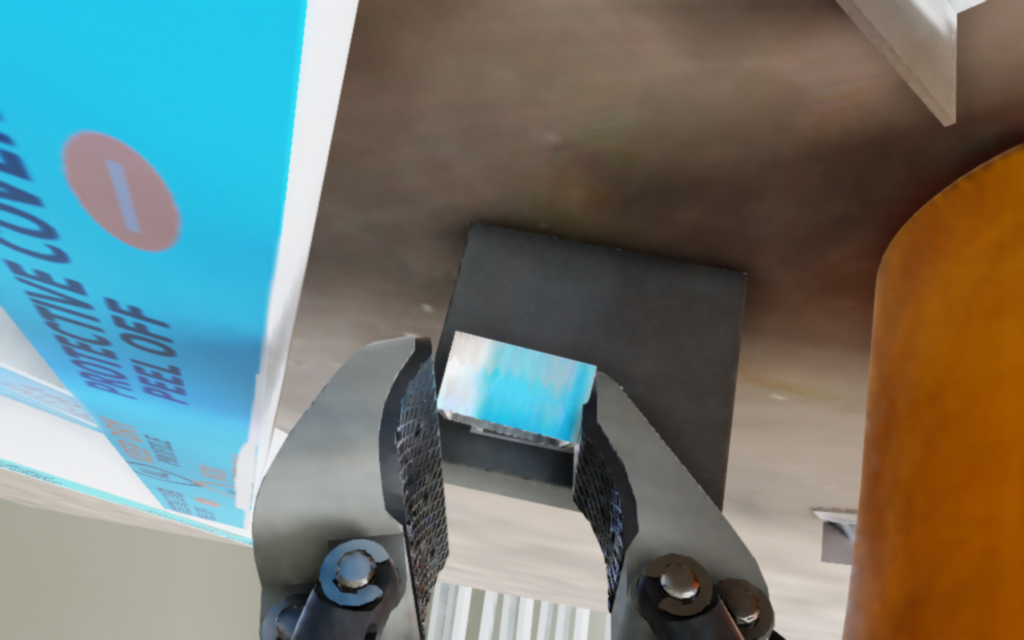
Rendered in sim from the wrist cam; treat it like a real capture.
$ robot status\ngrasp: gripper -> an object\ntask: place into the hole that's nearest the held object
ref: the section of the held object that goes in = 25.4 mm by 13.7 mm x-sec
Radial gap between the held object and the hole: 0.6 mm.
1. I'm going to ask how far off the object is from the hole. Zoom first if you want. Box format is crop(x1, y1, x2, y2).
crop(330, 240, 650, 560)
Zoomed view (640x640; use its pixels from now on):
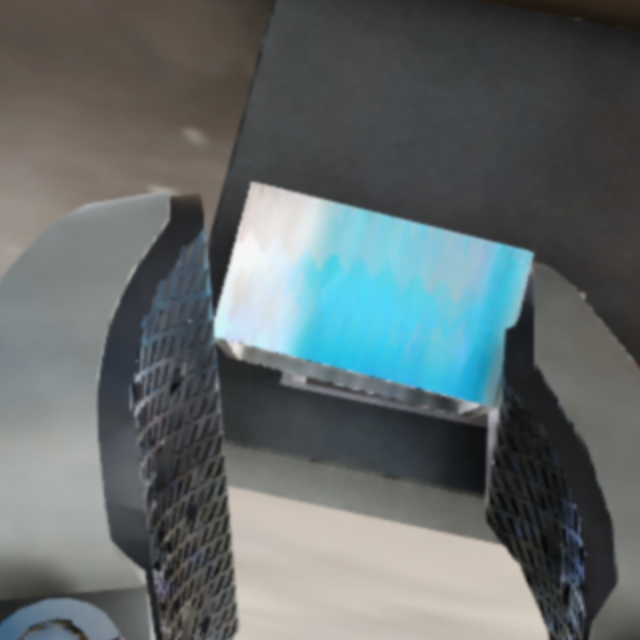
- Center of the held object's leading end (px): x=365, y=321

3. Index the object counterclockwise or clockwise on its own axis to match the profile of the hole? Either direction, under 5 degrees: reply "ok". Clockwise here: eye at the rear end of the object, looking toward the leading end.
ok

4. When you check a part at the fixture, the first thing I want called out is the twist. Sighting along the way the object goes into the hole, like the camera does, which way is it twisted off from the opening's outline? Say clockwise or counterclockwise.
clockwise

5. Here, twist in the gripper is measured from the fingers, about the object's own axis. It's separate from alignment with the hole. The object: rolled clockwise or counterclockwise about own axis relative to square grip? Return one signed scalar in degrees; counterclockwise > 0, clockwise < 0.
-16
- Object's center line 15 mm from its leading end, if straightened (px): x=366, y=272
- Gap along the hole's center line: 2.7 mm
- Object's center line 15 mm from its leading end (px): x=367, y=306
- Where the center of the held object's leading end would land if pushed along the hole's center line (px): x=364, y=329
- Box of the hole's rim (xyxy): [291, 246, 574, 434]

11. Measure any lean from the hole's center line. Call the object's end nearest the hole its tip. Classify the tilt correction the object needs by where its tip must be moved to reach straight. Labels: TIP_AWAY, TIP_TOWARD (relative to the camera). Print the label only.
TIP_TOWARD

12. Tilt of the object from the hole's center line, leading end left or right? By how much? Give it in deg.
2 degrees left

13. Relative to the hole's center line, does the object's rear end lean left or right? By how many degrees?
2 degrees right
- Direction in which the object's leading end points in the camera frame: [-0.01, 0.19, 0.98]
